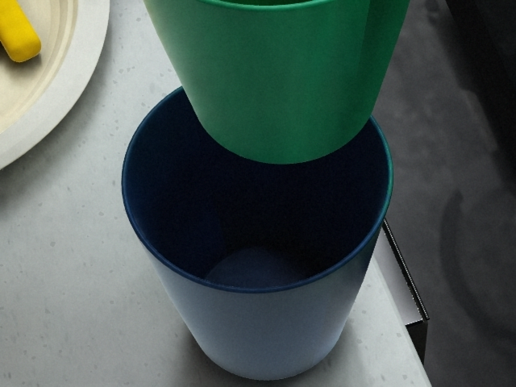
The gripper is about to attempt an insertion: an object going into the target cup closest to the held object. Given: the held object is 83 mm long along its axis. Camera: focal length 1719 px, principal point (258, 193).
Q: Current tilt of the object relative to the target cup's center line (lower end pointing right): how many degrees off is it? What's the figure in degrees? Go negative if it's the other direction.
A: 0

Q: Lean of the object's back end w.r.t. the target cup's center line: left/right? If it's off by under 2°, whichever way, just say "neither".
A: neither

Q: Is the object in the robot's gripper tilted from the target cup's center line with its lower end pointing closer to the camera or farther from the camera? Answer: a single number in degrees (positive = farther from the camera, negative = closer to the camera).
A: 0

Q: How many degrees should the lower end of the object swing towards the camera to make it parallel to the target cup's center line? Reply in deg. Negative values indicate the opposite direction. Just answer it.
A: 0

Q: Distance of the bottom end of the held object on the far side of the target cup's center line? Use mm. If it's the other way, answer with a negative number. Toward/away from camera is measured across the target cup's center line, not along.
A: 7

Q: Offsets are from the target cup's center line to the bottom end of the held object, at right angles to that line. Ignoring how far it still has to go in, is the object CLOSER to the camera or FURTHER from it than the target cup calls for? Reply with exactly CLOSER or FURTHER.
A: FURTHER

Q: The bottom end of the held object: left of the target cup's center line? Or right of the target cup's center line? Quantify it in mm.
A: 9 mm right
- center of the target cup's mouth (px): (256, 173)
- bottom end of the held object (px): (284, 88)
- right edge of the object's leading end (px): (377, 81)
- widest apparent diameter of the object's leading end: 186 px
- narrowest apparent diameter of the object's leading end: 150 px
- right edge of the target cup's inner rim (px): (388, 164)
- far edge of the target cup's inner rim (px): (250, 67)
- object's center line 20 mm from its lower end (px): (281, 43)
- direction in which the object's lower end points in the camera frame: [0.05, 0.54, 0.84]
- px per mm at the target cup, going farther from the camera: 2.9
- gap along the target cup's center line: 31 mm
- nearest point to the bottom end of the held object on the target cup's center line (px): (252, 112)
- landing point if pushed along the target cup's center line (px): (287, 149)
